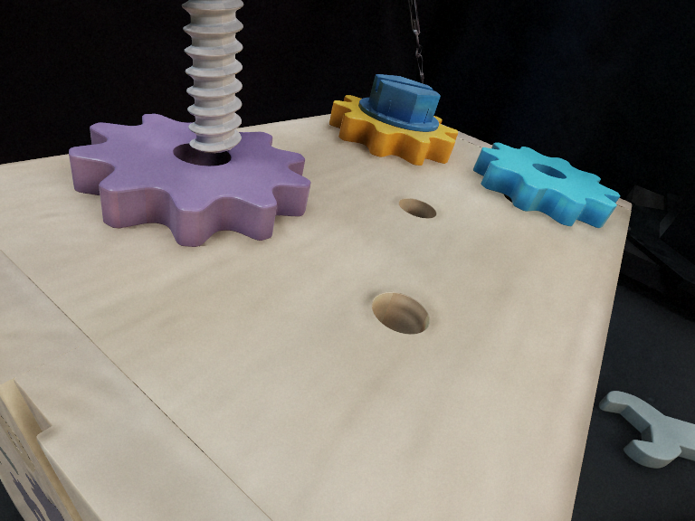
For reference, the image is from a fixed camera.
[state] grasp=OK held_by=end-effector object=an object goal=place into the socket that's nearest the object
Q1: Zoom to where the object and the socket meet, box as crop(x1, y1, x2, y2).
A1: crop(130, 0, 400, 270)
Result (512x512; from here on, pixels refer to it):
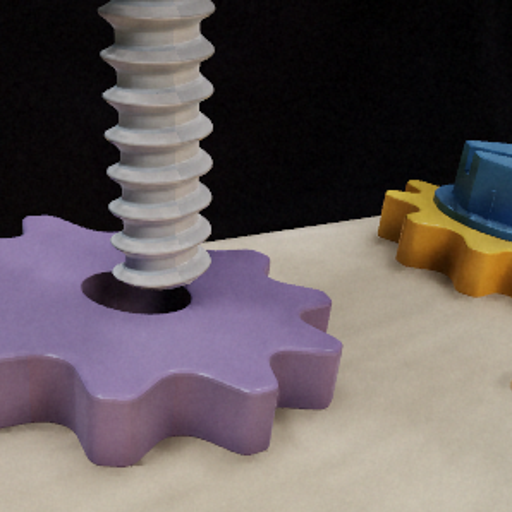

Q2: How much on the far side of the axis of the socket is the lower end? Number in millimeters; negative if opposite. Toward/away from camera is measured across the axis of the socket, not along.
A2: 0

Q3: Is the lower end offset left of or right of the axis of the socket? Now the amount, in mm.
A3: right, 2 mm

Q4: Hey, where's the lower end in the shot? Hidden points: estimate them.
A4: x=158, y=278

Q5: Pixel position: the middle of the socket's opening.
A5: x=137, y=290

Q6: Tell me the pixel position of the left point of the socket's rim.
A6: x=81, y=284

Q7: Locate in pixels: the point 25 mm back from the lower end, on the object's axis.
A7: x=153, y=56

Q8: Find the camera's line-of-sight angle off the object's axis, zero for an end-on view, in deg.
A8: 69°

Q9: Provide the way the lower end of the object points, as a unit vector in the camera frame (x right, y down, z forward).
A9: [-0.16, 0.81, 0.56]

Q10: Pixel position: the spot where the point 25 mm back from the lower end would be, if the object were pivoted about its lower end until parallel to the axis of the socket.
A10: x=169, y=60

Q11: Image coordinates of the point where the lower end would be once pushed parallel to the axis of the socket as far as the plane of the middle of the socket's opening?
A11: x=157, y=292
